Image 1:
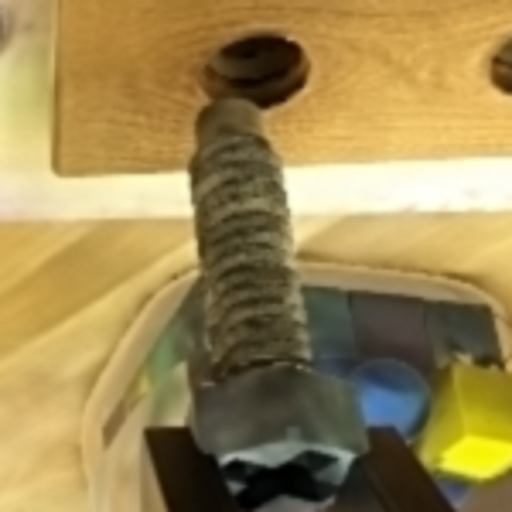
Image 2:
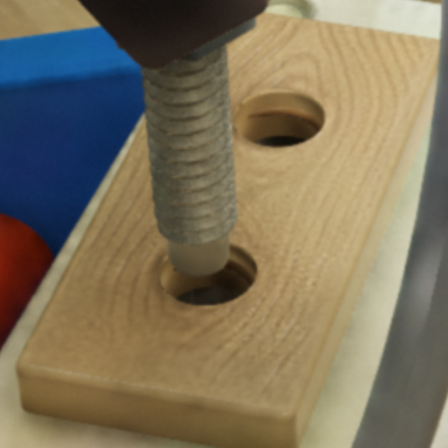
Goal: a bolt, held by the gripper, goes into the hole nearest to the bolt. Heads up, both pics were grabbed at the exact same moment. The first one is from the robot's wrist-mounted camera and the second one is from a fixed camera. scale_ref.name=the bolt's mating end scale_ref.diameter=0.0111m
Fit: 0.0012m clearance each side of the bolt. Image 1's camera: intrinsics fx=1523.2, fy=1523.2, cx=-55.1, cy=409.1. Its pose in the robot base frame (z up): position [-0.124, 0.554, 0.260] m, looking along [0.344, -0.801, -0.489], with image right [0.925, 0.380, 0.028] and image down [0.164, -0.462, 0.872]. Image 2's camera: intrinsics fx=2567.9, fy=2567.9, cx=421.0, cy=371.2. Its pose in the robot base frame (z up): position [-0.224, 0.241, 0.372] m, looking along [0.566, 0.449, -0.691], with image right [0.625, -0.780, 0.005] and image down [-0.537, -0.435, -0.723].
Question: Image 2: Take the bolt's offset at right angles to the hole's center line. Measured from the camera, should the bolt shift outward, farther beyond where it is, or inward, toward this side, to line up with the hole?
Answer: Outward
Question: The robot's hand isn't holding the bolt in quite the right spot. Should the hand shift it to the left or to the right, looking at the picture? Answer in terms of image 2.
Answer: It should shift it to the right.
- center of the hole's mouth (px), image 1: (255, 75)
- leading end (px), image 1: (227, 117)
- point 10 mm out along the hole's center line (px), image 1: (265, 137)
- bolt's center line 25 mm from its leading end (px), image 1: (250, 283)
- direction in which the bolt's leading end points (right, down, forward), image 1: [-0.01, -0.87, 0.49]
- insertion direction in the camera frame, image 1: [-0.03, -0.87, 0.49]
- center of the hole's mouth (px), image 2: (207, 272)
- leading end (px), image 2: (199, 259)
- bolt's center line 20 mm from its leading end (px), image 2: (190, 147)
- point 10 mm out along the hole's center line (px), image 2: (203, 218)
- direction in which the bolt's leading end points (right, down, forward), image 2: [0.00, 0.71, 0.70]
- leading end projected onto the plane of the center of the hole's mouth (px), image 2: (201, 291)
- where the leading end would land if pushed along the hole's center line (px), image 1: (222, 79)
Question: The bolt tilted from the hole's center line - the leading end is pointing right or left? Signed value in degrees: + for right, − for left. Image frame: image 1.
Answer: 1
